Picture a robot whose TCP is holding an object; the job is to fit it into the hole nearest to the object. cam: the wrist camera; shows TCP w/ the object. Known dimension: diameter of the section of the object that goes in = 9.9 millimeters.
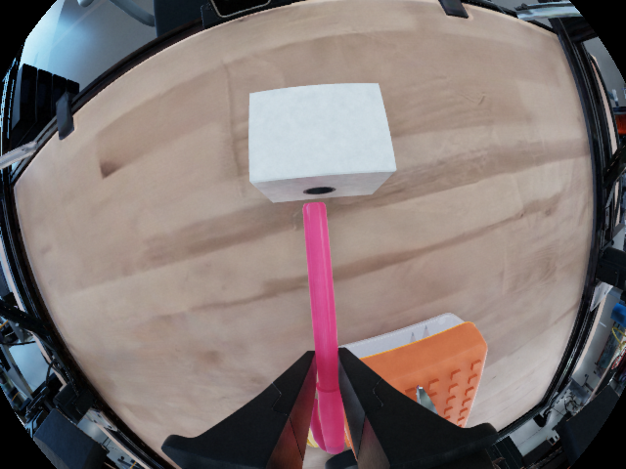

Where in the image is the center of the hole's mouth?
[319, 190]
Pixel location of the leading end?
[313, 203]
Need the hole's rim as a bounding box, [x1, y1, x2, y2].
[305, 187, 333, 194]
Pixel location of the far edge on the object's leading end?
[314, 204]
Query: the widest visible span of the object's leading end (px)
23
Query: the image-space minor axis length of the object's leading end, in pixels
2
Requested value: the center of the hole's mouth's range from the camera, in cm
10.6 cm
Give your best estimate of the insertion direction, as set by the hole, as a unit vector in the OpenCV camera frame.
[-0.08, -1.00, 0.05]
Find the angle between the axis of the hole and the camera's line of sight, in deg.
77
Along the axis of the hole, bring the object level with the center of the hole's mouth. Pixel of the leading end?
[312, 188]
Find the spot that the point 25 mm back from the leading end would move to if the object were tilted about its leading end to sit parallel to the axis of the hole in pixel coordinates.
[319, 264]
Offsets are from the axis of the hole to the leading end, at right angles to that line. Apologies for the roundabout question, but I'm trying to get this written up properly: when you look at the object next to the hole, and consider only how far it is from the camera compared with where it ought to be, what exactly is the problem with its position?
It's too close to the camera
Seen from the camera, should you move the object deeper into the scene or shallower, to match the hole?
Deeper
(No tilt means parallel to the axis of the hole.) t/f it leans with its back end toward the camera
false
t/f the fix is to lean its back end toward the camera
true
